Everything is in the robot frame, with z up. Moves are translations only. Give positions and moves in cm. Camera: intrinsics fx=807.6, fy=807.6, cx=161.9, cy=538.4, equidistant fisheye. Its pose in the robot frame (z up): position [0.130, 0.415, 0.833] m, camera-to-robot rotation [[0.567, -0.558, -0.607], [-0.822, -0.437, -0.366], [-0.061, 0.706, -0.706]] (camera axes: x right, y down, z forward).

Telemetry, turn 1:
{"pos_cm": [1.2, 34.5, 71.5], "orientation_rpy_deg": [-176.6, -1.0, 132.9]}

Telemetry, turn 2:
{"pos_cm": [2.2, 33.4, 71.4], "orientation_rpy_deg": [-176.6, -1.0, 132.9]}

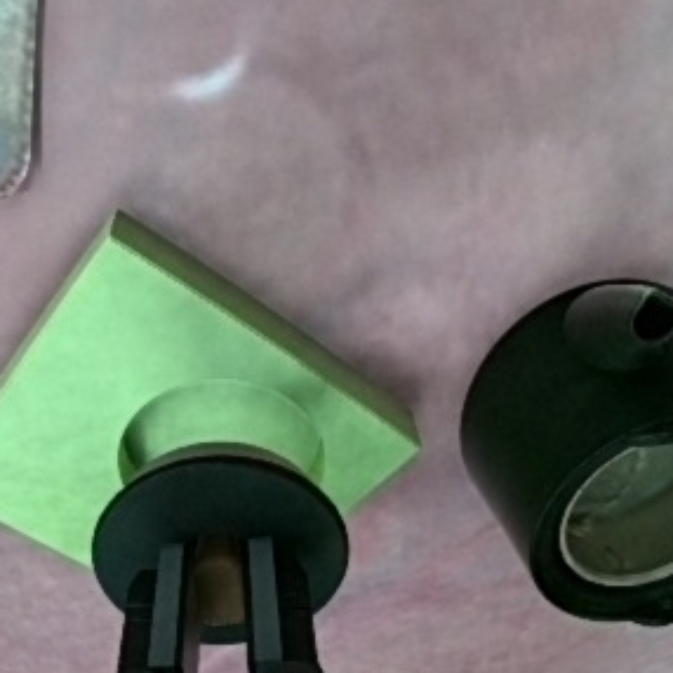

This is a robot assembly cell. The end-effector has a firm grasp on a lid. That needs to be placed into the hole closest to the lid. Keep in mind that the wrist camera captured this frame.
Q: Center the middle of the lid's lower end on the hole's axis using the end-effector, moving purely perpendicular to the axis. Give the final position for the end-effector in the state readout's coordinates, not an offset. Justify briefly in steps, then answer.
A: Now at [2.2, 33.4, 71.4]
Move by [-1.3, -1.0, 0.0]
x: 2.2 - 1.3 = 0.9
y: 33.4 - 1.0 = 32.4
z: 71.4 + 0.0 = 71.4
So: [0.9, 32.4, 71.4]
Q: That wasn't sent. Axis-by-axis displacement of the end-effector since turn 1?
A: [1.0, -1.1, -0.1]
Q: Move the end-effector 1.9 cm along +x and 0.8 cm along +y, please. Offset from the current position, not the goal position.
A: [1.9, 0.8, 0.0]
